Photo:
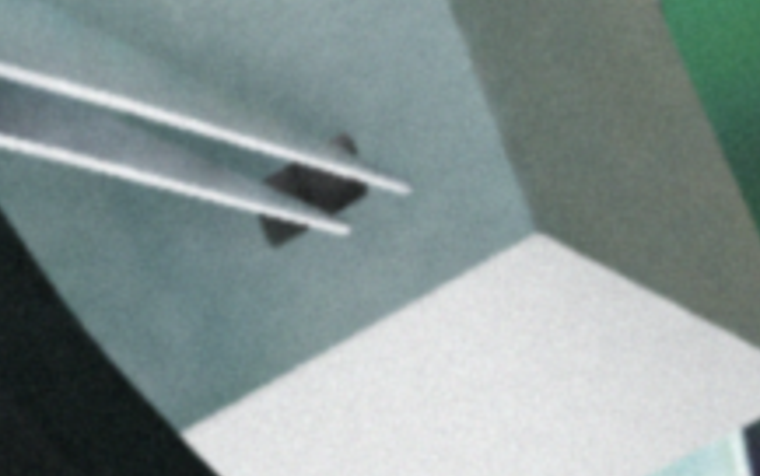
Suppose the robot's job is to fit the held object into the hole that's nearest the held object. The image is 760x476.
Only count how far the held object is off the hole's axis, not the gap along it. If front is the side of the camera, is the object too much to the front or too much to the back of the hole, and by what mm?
Too much to the front, 7.4 mm.
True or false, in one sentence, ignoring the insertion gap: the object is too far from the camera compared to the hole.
False, it is not too far from the camera.
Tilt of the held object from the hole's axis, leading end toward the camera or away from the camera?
toward
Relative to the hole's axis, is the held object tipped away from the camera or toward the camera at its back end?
away
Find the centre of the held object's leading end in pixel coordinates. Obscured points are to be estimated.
(376, 207)
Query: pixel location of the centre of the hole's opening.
(309, 190)
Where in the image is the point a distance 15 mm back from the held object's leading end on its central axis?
(200, 141)
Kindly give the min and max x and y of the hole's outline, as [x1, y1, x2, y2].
[249, 128, 371, 252]
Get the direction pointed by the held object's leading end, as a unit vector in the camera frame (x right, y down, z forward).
[0.74, 0.35, 0.57]
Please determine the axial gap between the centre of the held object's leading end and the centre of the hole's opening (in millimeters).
2.9
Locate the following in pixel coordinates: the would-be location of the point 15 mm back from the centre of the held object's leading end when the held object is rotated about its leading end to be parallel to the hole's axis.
(235, 137)
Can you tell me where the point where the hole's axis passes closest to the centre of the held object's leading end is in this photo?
(283, 177)
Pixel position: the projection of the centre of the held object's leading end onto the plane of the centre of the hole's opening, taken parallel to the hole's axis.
(402, 220)
